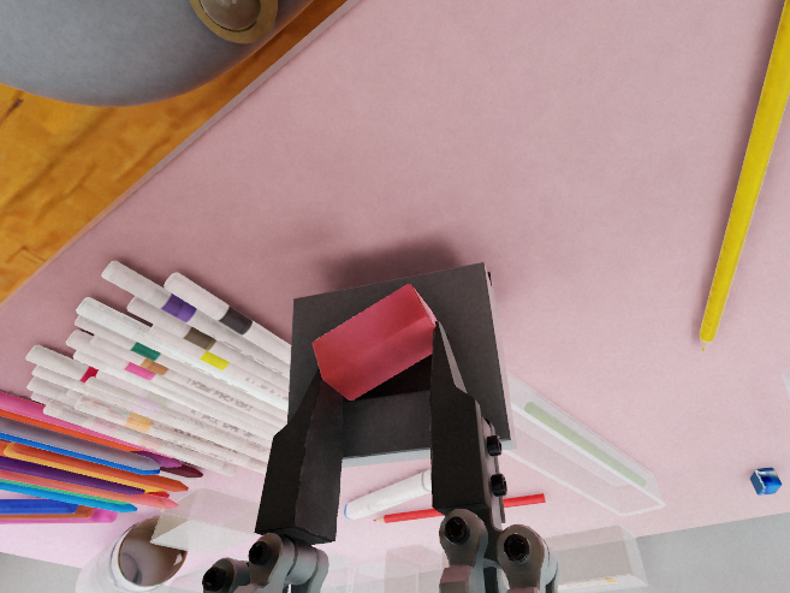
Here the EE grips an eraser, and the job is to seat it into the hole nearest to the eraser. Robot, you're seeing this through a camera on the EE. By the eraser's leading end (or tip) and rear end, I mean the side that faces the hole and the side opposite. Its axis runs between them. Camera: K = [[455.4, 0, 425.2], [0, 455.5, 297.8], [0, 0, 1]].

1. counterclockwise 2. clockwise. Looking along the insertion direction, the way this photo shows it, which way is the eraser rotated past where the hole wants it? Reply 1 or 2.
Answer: 1

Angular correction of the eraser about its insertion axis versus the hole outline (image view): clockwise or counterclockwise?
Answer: clockwise

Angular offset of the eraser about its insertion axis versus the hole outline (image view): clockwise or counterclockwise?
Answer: counterclockwise

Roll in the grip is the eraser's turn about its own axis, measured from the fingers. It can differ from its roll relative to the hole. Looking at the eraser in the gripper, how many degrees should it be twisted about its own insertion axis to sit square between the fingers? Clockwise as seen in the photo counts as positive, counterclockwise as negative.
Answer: 19.8°

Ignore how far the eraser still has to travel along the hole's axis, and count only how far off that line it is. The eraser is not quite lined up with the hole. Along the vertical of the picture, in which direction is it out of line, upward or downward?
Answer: Upward

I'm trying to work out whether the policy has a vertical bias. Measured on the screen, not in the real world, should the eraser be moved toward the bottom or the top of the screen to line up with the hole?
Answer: Bottom

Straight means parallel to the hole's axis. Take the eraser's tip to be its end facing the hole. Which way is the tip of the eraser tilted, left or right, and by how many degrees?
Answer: Right, 7.1 degrees

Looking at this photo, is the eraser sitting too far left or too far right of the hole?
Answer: It's sitting too far right.

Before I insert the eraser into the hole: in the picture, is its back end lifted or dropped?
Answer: Lifted

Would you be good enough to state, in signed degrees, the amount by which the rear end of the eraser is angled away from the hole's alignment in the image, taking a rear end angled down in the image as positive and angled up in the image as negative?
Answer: -8.0°
